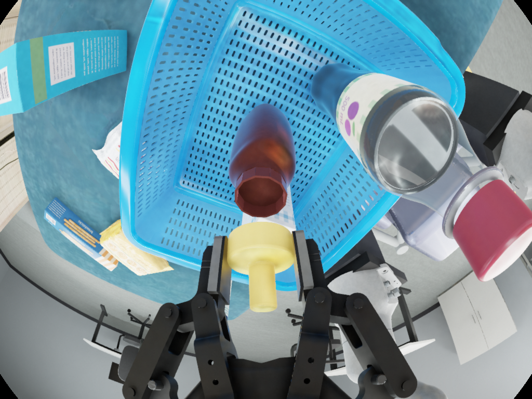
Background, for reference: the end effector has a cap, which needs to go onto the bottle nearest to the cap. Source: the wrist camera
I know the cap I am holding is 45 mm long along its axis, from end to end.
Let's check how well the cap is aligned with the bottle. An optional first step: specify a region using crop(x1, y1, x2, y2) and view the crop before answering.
crop(160, 150, 370, 360)
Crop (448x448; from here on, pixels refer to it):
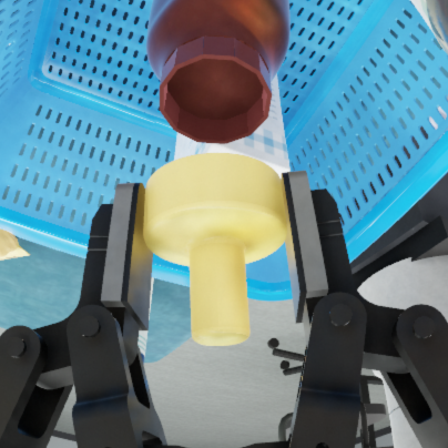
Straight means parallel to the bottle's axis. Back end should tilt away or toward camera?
toward
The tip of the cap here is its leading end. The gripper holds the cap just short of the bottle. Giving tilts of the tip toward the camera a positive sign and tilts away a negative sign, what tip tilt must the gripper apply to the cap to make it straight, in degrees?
-10°
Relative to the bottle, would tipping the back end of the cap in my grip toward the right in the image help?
No
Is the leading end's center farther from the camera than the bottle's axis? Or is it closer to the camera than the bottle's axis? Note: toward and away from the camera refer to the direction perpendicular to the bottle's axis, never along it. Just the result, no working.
Farther
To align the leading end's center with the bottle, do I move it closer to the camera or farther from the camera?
Closer
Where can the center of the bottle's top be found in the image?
(214, 102)
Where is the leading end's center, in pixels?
(213, 192)
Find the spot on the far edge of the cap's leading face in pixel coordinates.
(212, 223)
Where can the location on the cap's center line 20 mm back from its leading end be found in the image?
(216, 253)
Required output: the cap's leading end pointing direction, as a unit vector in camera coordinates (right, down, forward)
[-0.05, -0.74, 0.67]
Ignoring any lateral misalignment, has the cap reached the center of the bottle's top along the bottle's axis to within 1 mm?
No
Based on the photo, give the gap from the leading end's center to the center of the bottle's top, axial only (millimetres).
20.1
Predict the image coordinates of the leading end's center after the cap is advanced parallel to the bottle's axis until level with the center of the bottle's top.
(215, 145)
